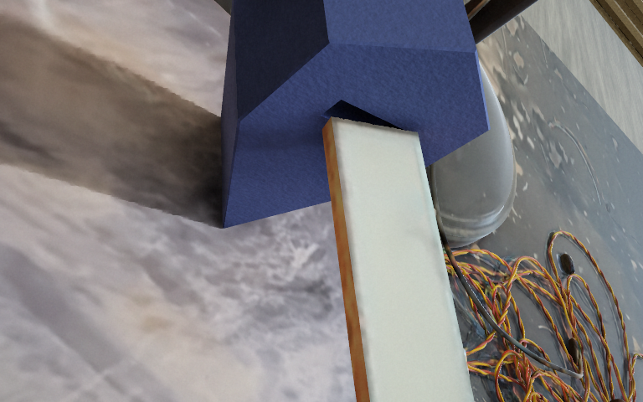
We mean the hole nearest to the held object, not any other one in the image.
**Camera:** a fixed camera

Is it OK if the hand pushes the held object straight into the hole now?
Not yet. Roll the held object 16.1° clockwise, as seen from its tail end. Then push it straight in.
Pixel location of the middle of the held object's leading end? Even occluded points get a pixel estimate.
x=370, y=130
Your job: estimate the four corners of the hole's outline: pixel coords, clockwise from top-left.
x=320, y=115, x=341, y=99, x=416, y=135, x=395, y=149
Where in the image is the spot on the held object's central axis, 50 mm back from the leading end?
x=399, y=302
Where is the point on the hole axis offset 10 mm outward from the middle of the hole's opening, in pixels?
x=374, y=155
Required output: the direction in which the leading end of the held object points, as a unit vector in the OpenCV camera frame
[-0.11, -0.89, 0.45]
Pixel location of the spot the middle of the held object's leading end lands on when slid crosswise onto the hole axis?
x=370, y=130
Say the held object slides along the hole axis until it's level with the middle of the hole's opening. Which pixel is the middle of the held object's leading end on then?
x=369, y=125
